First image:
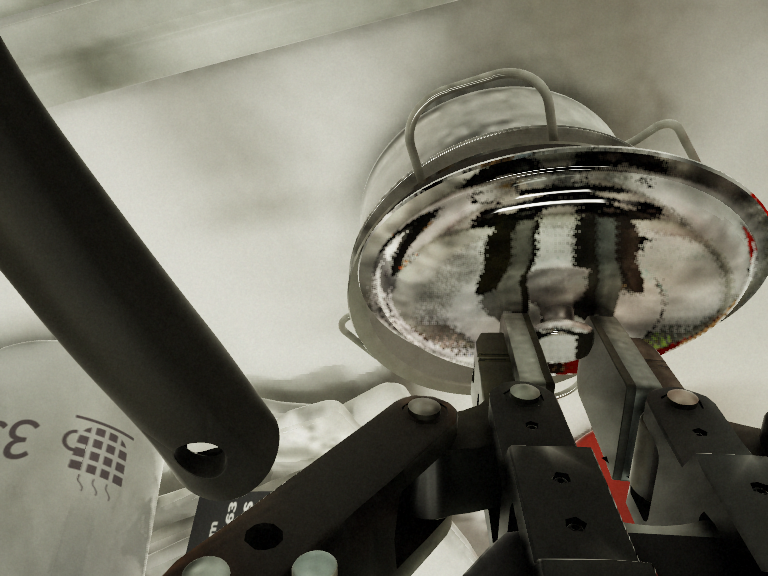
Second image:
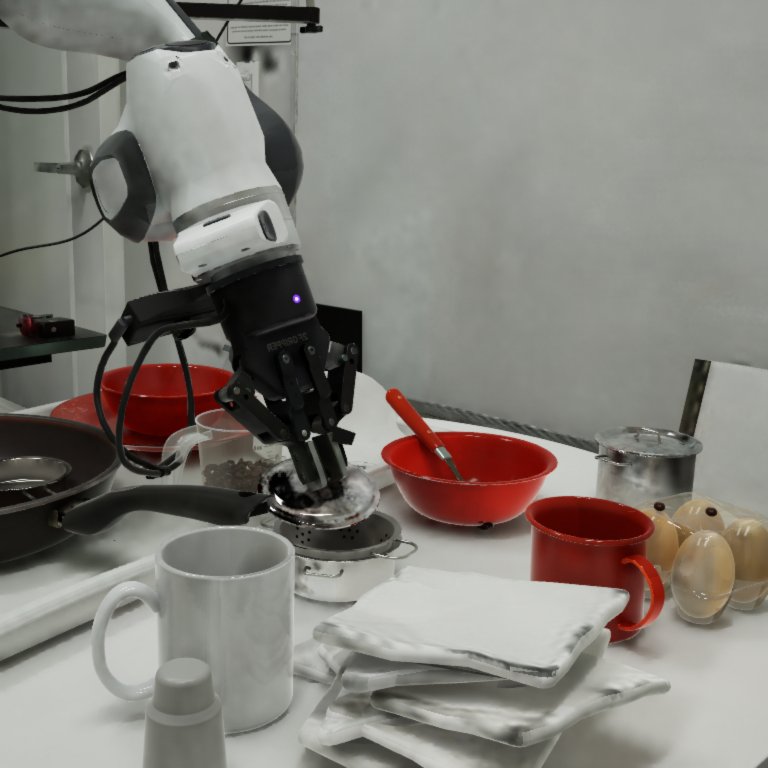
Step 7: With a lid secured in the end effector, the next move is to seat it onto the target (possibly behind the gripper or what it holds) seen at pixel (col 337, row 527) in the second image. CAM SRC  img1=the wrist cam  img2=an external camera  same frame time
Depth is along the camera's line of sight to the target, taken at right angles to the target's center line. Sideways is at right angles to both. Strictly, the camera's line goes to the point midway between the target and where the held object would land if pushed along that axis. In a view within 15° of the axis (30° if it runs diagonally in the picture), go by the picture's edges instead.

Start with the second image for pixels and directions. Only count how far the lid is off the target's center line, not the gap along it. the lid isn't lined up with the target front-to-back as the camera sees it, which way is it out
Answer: back, away from the camera
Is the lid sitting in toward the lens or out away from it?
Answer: out
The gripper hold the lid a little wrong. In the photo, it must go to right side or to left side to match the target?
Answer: Right side
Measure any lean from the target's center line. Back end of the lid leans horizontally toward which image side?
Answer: Right
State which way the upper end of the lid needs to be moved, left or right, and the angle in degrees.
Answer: Left, 4 degrees
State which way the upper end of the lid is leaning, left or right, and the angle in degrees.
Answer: Right, 4 degrees
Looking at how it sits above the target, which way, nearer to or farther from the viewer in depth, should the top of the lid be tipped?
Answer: Away from the viewer
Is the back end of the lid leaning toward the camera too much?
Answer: Yes
